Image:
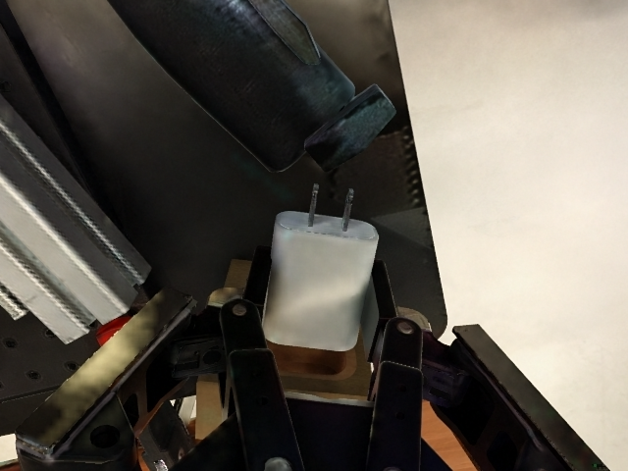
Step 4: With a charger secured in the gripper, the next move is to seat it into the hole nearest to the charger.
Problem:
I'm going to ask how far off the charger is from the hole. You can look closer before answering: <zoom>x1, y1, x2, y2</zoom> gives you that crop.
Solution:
<zoom>200, 181, 490, 471</zoom>
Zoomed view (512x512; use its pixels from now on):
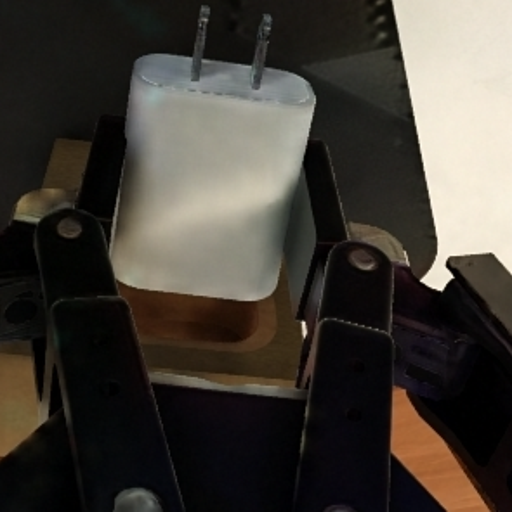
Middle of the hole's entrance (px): [177, 302]
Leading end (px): [192, 267]
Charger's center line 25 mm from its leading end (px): [208, 171]
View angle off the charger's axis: 58°
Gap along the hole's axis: 14 mm
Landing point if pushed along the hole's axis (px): [184, 315]
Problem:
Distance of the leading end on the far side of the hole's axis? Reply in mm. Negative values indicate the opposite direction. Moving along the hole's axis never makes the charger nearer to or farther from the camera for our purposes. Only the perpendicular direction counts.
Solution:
-4
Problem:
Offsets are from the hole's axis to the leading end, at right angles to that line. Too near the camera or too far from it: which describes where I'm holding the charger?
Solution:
Too near the camera.
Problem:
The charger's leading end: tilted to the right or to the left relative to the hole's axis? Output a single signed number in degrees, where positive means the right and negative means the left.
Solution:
-1
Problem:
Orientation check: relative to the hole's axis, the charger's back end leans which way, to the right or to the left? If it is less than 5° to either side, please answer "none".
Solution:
none
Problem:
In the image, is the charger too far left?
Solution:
No
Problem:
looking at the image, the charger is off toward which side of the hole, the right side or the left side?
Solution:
the right side
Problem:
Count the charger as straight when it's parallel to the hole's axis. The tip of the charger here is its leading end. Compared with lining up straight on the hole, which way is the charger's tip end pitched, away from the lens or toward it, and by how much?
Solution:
Toward the lens, 7°
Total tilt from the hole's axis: 7°
